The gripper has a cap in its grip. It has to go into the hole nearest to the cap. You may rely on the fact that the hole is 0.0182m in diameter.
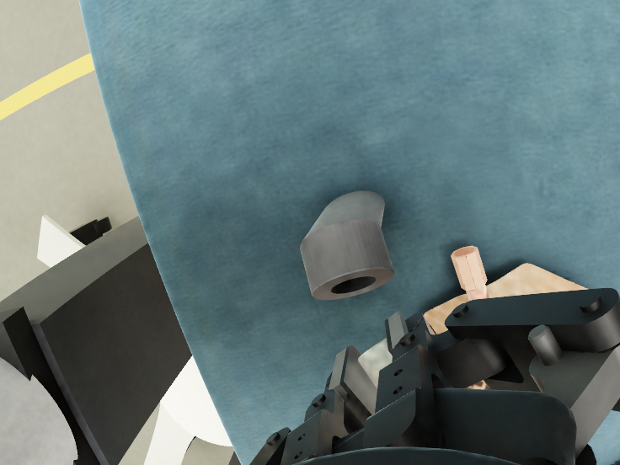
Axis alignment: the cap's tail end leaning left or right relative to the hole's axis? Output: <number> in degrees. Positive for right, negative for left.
19
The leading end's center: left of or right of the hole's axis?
right
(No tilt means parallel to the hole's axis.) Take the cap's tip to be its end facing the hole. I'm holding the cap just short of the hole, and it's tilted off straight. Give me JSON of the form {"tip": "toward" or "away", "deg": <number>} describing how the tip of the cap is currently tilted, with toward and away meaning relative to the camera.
{"tip": "toward", "deg": 4}
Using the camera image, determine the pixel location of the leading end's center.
(375, 346)
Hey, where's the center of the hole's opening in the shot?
(353, 285)
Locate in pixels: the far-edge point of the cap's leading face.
(375, 348)
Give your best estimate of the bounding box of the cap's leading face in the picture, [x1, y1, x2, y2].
[356, 333, 394, 358]
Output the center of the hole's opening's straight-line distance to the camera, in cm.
18.6 cm
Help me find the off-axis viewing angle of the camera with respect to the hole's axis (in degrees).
74
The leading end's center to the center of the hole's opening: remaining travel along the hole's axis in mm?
25.6 mm
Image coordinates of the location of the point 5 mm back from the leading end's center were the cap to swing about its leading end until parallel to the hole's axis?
(379, 358)
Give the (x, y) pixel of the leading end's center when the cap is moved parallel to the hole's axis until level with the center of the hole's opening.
(358, 284)
